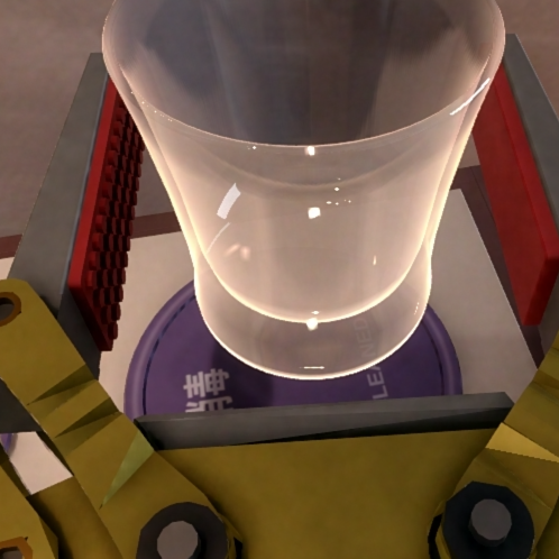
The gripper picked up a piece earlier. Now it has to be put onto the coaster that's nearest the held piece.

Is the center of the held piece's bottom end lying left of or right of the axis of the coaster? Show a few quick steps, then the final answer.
Lower end at (313, 279), coaster at (294, 377)
Gap along the axis ≈ 14.5 mm
Pushed straight on, it lands at (313, 309)
Its miss has a component of 21.8 px right
Scale that way ≈ 3.63 px/mm
Offset = 21.8 / 3.63 = 6.0 mm
=> Right
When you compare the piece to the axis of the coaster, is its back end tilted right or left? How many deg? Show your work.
Lower end at (313, 279)
50 mm back along its center line: (309, 144)
If it were straight, that would be at (310, 144)
The difference has a component of 1.2 px left
At about 4.5 px/mm, that's 1.2 / 4.5 = 0.3 mm
Its back end leans asin(0.3 / 50) = 0° that way
=> 0°
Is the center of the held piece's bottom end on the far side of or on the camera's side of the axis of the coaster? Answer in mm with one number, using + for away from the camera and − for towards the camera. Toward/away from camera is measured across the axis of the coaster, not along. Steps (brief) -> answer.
Lower end at (313, 279), coaster at (294, 377)
Gap along the axis ≈ 14.5 mm
Pushed straight on, it lands at (313, 309)
Its miss has a component of 67.3 px away from the camera
Scale that way ≈ 3.14 px/mm
Offset = 67.3 / 3.14 = 21.4 mm
=> 21.4
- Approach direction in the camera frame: [-0.01, 0.67, 0.74]
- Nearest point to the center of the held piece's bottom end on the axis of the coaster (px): (292, 348)
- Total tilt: 0°
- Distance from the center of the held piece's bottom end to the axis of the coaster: 22.3 mm
